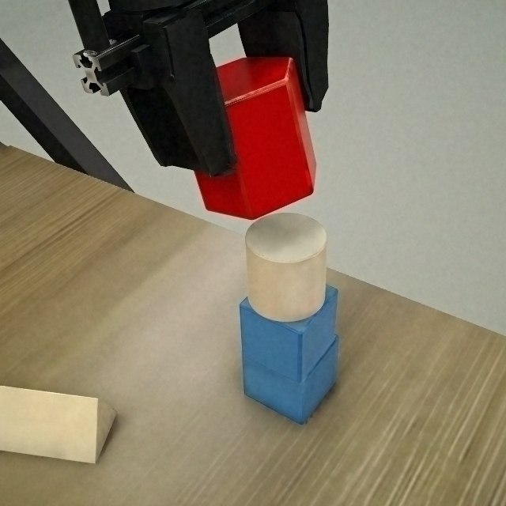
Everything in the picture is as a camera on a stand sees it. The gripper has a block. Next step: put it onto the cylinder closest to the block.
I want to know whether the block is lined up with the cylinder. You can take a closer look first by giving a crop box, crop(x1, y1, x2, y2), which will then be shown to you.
crop(110, 30, 400, 320)
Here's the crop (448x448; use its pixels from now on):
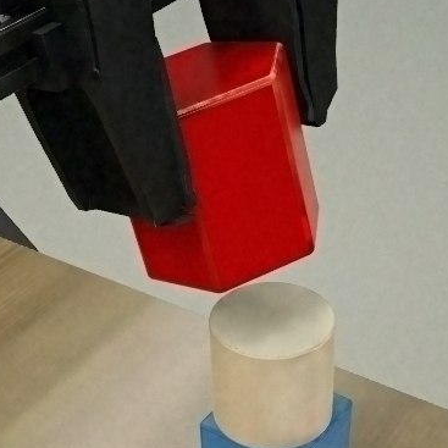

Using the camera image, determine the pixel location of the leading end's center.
(235, 244)

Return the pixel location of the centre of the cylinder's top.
(272, 317)

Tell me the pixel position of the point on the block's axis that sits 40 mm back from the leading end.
(191, 74)

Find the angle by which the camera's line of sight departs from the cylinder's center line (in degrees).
53 degrees

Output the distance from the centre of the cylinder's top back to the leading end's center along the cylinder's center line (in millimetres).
16 mm

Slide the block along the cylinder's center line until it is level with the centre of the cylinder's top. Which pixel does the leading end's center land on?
(236, 301)

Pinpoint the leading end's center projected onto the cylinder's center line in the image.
(272, 260)

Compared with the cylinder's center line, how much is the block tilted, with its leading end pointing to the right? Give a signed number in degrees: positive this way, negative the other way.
12

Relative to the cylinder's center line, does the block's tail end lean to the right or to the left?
left

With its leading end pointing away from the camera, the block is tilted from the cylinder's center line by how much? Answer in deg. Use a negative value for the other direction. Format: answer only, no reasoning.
-6

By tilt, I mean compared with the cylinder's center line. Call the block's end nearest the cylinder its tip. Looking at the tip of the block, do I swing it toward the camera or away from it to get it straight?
Away

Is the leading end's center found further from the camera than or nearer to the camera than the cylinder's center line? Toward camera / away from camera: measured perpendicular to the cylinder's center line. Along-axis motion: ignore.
further

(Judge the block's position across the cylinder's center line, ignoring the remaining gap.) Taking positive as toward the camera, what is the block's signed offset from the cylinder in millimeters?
-6 mm
